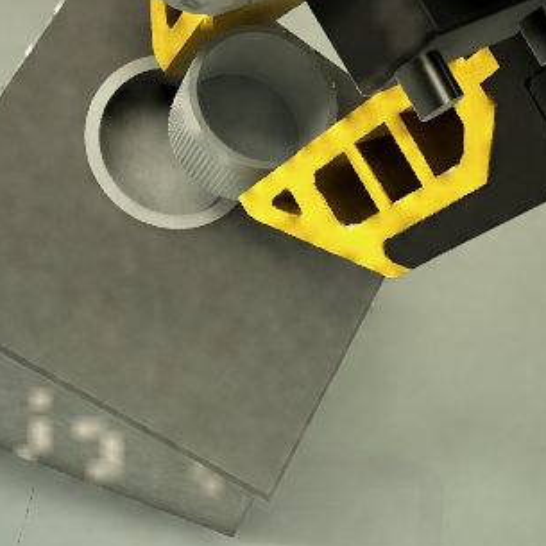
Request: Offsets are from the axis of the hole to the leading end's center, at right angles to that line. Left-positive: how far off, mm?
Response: -9.8 mm

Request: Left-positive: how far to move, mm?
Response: 9.8 mm

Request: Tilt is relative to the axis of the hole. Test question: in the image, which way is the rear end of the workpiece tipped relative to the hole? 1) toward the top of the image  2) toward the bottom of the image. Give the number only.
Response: 1

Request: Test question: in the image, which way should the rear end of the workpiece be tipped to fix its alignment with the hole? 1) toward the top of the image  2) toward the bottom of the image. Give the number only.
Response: 2

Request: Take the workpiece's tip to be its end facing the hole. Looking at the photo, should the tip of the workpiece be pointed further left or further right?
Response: It should be pointed further left.

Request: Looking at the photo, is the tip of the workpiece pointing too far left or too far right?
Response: It's pointing too far right.
